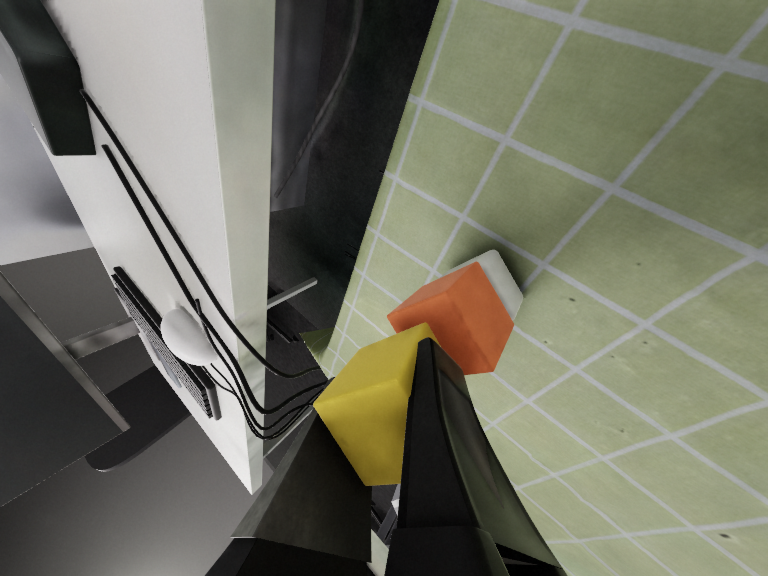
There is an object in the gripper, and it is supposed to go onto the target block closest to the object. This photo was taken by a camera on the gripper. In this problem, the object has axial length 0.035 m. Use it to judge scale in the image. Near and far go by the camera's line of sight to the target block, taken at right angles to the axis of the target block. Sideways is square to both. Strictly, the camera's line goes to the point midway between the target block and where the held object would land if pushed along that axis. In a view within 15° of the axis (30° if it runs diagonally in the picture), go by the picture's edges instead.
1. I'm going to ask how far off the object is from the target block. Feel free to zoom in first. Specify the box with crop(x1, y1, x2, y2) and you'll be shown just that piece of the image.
crop(300, 210, 590, 500)
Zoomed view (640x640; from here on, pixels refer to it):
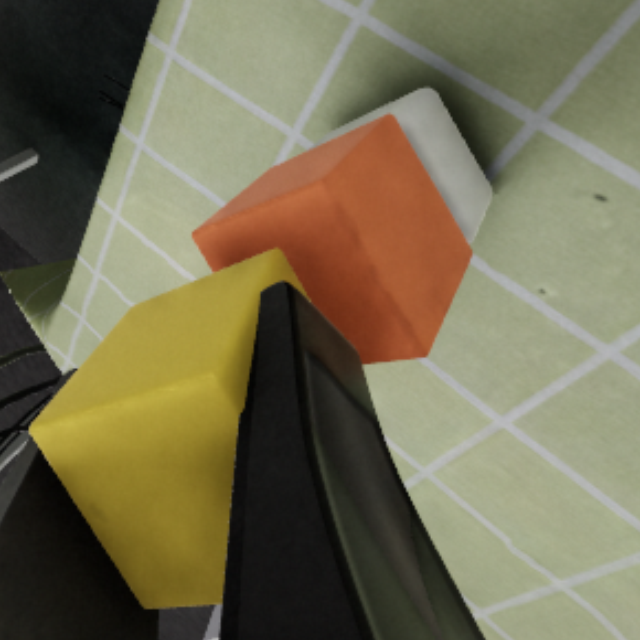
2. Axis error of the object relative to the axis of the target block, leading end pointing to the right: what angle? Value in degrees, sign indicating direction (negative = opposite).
-9
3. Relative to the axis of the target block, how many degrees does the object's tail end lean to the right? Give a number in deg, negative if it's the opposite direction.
9
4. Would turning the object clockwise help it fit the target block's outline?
No.
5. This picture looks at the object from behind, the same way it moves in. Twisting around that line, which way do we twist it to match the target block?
Counterclockwise.
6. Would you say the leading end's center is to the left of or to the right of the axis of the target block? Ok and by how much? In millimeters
Left, 0.2 mm
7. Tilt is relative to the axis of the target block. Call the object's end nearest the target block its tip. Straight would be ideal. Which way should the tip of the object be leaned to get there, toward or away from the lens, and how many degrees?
Toward the lens, 14°
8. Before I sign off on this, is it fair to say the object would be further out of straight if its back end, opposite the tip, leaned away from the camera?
No
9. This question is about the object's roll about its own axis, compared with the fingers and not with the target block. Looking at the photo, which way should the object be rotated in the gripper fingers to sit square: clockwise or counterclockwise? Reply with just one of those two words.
counterclockwise
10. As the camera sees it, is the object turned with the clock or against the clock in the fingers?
with
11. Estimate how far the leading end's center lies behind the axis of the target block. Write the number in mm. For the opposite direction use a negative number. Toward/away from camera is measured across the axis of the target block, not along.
11.7
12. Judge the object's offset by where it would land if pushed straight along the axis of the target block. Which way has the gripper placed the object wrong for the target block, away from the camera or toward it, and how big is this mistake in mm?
Away from the camera, 11.7 mm.
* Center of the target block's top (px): (295, 290)
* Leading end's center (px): (244, 352)
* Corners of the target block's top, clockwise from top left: (186, 234), (323, 178), (430, 360), (273, 378)
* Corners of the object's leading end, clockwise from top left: (130, 304), (280, 243), (373, 405), (215, 442)
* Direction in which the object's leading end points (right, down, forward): [0.36, -0.30, 0.88]
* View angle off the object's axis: 39°
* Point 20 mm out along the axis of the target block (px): (240, 358)
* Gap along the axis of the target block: 9.3 mm
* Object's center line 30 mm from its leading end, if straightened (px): (144, 477)
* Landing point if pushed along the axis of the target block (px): (268, 323)
